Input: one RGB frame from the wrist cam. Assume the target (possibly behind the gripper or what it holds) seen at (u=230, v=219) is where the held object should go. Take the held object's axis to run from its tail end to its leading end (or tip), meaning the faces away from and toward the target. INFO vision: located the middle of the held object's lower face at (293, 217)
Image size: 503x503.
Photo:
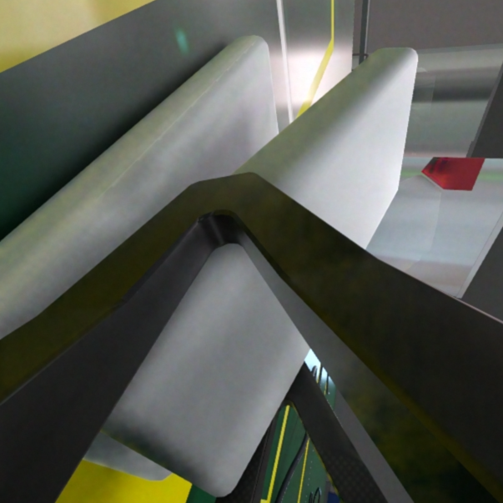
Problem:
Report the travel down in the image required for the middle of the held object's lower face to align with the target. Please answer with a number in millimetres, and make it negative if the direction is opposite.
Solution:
2.5

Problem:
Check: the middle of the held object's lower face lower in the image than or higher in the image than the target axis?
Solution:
higher

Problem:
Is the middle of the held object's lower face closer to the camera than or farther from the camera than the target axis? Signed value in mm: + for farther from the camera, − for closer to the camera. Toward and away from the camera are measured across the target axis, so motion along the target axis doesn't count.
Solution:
3.3

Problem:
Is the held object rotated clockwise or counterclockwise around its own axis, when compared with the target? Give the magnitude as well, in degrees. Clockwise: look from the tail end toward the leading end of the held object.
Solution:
2° clockwise

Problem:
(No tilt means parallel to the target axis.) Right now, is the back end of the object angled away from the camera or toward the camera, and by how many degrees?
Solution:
Toward the camera, 14 degrees

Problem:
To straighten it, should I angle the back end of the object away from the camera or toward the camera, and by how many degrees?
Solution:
Away from the camera, 14 degrees

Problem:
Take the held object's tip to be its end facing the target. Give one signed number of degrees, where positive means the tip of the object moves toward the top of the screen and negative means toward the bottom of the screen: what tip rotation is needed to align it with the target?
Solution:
-10

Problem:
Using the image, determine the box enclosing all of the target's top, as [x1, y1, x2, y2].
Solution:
[3, 45, 283, 473]

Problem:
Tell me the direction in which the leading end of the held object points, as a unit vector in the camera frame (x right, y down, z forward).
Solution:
[-0.83, -0.27, 0.49]

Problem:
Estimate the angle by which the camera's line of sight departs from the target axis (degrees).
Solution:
66

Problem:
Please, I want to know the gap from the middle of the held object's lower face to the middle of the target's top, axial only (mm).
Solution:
22.8

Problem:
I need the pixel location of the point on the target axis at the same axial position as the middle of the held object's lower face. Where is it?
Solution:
(291, 224)

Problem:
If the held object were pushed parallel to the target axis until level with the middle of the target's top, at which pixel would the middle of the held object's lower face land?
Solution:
(234, 212)

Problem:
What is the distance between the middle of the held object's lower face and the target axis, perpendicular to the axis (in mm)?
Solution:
4.1

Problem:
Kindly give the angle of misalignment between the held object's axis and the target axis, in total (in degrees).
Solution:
17
